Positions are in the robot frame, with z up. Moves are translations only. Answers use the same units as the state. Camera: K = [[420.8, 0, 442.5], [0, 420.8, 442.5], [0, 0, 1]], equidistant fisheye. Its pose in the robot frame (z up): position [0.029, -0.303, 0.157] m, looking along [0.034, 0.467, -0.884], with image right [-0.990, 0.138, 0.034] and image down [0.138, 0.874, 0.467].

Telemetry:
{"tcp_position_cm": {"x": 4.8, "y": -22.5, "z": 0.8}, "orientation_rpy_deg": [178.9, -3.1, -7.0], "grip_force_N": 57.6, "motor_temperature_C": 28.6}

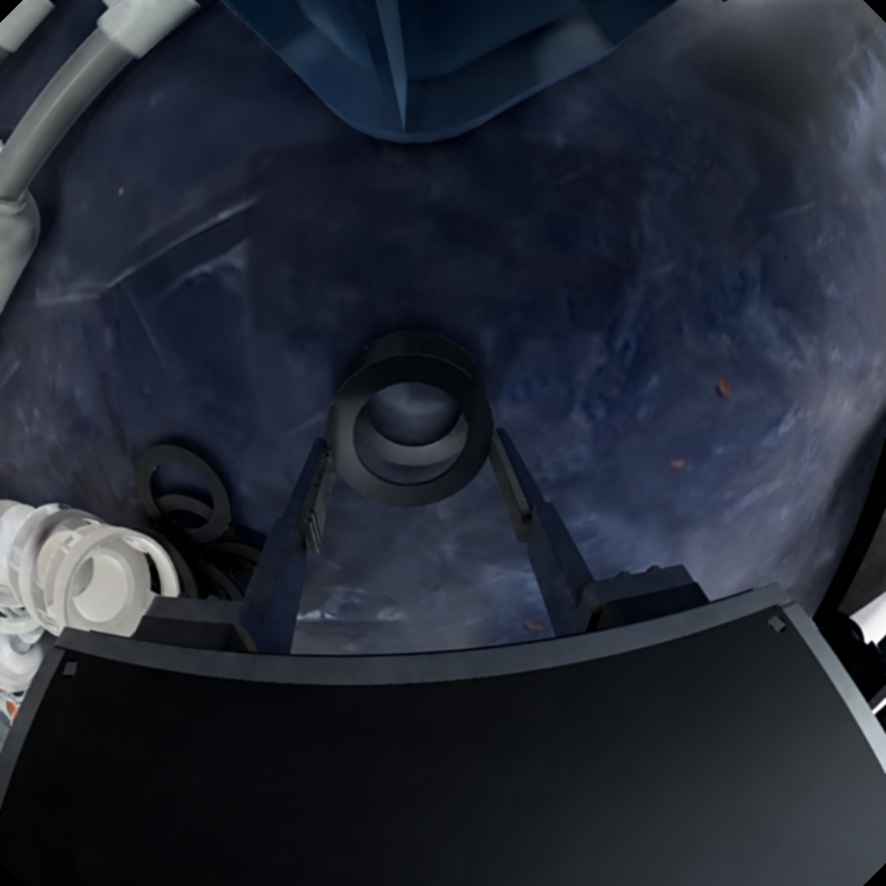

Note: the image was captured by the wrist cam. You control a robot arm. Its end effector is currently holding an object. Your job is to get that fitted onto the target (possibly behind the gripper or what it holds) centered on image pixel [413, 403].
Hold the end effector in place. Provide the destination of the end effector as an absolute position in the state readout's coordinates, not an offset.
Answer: {"x": 4.8, "y": -22.5, "z": 0.8}
